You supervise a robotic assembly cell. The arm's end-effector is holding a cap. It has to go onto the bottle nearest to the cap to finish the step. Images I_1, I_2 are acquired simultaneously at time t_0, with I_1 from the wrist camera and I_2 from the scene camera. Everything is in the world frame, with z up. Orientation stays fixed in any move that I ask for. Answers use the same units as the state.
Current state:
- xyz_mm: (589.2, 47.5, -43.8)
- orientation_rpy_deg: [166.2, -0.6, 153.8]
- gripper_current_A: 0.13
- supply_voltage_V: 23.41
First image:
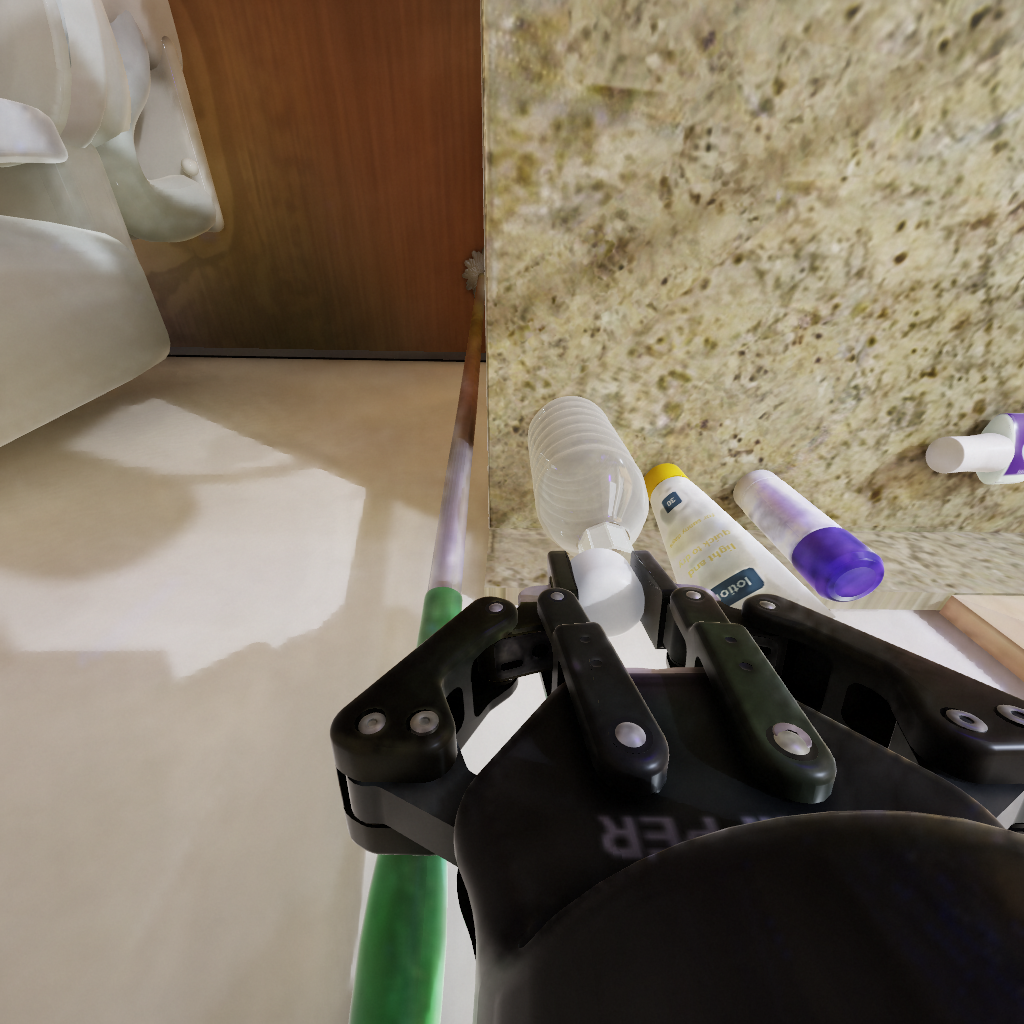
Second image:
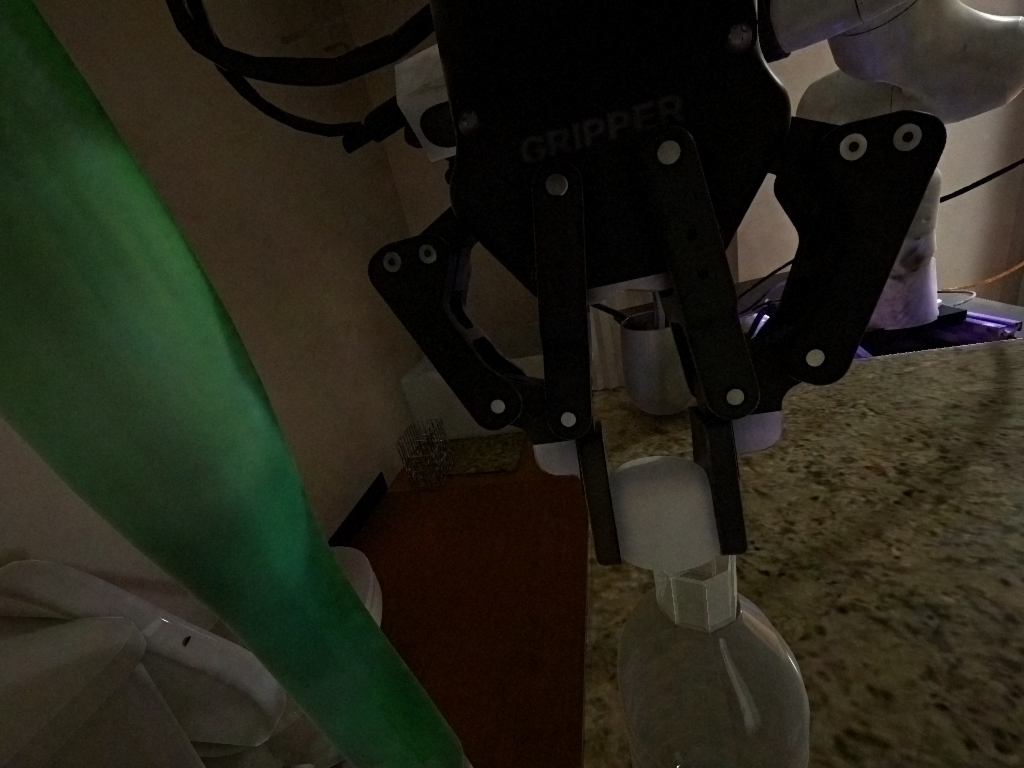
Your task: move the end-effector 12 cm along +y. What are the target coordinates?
(589.2, 167.5, -43.8)
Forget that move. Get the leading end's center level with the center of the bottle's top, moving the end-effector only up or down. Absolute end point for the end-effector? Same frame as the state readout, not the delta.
(589.2, 47.5, -49.4)
